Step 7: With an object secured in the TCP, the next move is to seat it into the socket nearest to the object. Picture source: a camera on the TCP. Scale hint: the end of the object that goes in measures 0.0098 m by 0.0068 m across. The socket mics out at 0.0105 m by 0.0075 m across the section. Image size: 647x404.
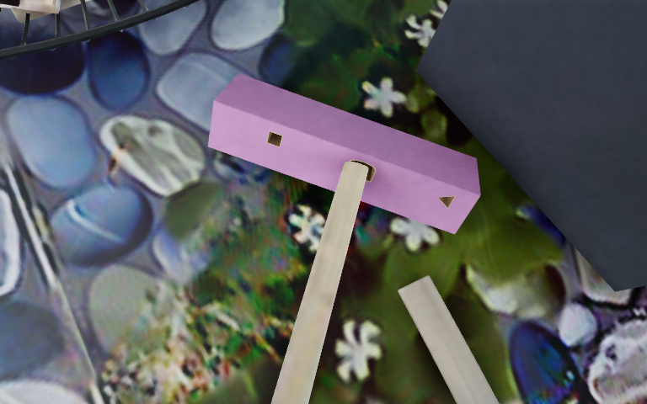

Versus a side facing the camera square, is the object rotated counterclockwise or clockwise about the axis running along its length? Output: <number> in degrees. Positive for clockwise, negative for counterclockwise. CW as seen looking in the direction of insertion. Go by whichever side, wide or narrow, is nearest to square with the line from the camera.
-1

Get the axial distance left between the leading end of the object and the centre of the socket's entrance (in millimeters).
2

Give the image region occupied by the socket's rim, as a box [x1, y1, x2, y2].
[346, 160, 374, 180]

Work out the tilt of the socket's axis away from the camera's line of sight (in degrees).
34

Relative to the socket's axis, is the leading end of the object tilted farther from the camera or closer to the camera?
Closer

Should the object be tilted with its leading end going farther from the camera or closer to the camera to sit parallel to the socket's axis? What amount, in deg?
12° farther

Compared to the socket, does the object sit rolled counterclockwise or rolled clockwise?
Counterclockwise

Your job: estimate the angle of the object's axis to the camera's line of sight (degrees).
46

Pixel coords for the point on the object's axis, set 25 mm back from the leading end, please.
(342, 216)

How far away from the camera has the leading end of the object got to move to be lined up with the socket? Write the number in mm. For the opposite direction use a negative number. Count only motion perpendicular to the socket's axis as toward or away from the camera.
2

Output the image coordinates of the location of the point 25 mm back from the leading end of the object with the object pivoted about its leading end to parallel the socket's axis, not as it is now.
(345, 206)

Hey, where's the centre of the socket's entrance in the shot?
(360, 169)

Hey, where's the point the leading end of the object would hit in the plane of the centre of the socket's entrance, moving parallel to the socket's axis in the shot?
(356, 164)

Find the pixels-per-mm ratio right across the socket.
2.5
